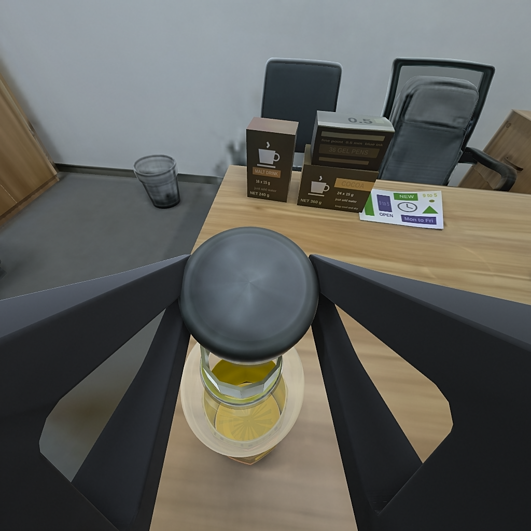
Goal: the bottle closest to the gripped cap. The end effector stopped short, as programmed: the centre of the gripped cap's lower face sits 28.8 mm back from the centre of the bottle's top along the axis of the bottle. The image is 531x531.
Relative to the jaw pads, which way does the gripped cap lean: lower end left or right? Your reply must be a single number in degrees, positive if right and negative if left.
1
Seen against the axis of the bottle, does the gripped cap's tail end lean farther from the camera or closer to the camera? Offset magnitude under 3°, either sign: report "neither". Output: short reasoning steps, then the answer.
Lower end at (250, 300)
10 mm back along its center line: (249, 291)
If it were straight, that would be at (249, 283)
The difference has a component of 7.1 px closer to the camera
At about 2.61 px/mm, that's 7.1 / 2.61 = 2.7 mm
Its tail end leans asin(2.7 / 10) = 16° that way, so its lower end points farther from the camera
=> Closer
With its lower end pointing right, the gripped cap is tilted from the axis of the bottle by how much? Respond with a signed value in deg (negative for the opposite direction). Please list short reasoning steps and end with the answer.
Lower end at (250, 300)
10 mm back along its center line: (249, 291)
If it were straight, that would be at (249, 283)
The difference has a component of 0.6 px left
At about 3.18 px/mm, that's 0.6 / 3.18 = 0.2 mm
Its tail end leans asin(0.2 / 10) = 1° that way, so its lower end points right
=> 1
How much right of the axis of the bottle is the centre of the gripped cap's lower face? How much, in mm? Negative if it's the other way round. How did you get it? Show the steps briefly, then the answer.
Lower end at (250, 300), bottle at (242, 344)
Gap along the axis ≈ 28.8 mm
Pushed straight on, it lands at (250, 335)
Its miss has a component of 8.5 px right
Scale that way ≈ 2.3 px/mm
Offset = 8.5 / 2.3 = 3.7 mm
=> 3.7
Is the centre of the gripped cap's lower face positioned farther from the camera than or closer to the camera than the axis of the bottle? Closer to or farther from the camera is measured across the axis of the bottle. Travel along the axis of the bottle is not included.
Farther
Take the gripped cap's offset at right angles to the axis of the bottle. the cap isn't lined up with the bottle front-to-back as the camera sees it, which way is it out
back, away from the camera
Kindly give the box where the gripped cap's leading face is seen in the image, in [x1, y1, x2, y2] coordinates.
[189, 247, 309, 365]
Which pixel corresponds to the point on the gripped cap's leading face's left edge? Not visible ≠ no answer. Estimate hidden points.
(189, 304)
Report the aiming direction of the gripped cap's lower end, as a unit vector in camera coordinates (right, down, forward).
[-0.05, 0.42, 0.91]
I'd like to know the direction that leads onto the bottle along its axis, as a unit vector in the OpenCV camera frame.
[-0.04, 0.65, 0.76]
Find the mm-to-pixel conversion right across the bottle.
2.3
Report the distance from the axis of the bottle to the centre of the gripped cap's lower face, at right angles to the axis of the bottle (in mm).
5.5 mm
